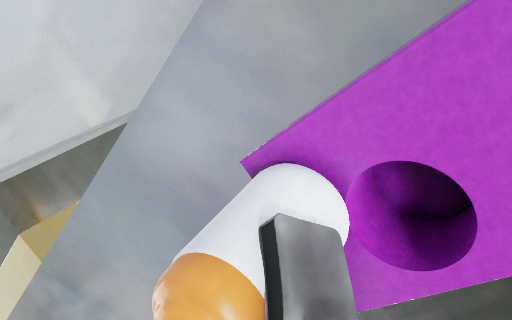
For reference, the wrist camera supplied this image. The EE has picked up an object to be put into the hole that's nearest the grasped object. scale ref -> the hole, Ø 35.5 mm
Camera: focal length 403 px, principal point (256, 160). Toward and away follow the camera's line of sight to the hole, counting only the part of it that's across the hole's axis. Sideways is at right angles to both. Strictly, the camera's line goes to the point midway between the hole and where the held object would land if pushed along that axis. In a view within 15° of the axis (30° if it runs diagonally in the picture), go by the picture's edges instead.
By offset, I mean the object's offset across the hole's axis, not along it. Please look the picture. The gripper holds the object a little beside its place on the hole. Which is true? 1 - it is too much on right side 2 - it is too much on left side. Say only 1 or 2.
2

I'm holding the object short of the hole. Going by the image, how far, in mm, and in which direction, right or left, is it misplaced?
27.4 mm, left

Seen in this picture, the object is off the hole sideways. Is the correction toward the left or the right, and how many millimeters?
Toward the right, 27.4 mm

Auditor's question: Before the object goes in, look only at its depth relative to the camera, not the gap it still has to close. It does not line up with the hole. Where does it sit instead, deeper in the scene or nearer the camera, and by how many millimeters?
Deeper in the scene, 17.5 mm
